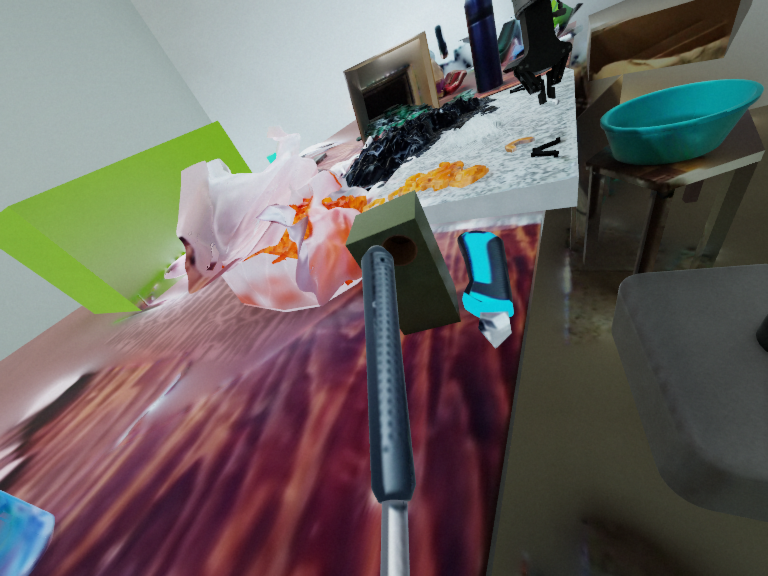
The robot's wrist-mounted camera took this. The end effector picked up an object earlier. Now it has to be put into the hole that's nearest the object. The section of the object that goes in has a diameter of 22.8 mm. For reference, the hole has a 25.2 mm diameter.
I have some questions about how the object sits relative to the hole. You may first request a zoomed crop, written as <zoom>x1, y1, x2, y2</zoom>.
<zoom>310, 210, 440, 340</zoom>
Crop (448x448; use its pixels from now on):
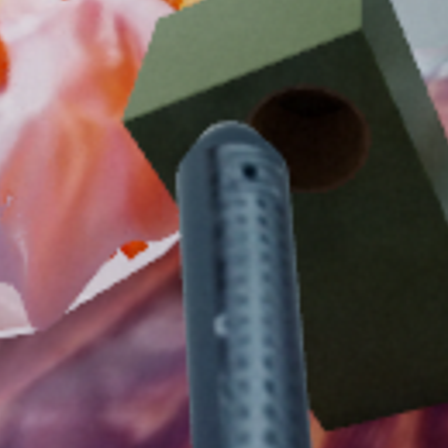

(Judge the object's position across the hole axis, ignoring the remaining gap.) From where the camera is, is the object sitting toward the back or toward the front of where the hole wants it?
back

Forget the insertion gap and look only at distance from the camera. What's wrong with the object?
Too far from the camera.

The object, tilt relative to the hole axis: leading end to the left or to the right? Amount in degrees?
8° left

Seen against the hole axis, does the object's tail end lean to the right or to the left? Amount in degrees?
8° right

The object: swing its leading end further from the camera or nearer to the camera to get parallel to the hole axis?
Further
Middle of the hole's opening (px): [306, 141]
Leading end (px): [230, 147]
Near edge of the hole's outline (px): [314, 89]
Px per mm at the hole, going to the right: 4.7
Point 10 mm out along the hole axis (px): [303, 167]
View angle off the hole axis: 33°
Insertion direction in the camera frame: [0.09, -0.65, 0.75]
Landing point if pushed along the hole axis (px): [232, 138]
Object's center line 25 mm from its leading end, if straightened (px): [217, 219]
